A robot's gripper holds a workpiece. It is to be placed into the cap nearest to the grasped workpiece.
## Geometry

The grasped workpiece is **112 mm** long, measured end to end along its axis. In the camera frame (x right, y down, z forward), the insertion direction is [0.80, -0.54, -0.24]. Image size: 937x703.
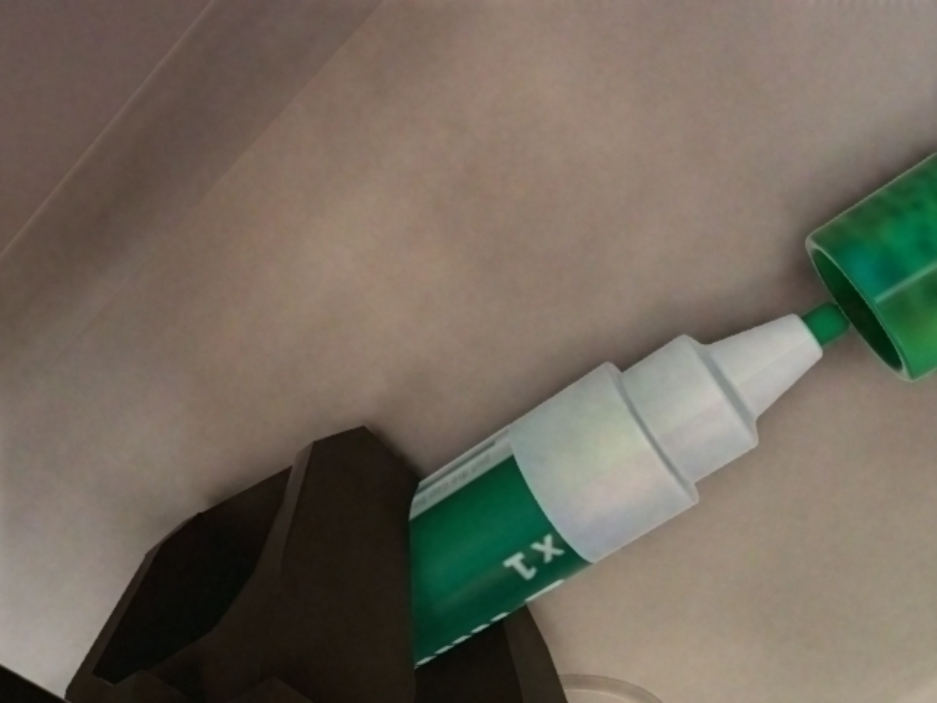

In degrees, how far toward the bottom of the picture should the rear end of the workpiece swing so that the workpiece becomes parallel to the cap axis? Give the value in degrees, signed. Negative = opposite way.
-1
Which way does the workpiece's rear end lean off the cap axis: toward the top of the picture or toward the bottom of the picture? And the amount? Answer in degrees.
Down, 1°
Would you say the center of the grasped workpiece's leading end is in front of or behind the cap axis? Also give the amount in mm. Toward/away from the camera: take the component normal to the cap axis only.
Behind, 2.2 mm
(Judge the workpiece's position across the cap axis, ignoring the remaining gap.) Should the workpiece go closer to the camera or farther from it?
Closer
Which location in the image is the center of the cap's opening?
(855, 309)
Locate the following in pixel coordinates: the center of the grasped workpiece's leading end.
(841, 313)
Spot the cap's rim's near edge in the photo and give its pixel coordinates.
(865, 303)
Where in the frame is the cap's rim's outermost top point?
(812, 249)
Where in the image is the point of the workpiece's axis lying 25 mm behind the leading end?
(628, 444)
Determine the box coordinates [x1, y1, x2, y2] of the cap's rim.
[812, 249, 900, 370]
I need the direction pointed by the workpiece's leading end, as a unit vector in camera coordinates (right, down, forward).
[0.80, -0.55, -0.23]
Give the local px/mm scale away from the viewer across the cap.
1.6
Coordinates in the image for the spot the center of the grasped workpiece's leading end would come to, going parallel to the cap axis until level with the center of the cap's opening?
(850, 308)
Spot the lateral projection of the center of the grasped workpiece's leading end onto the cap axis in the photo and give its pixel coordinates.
(845, 314)
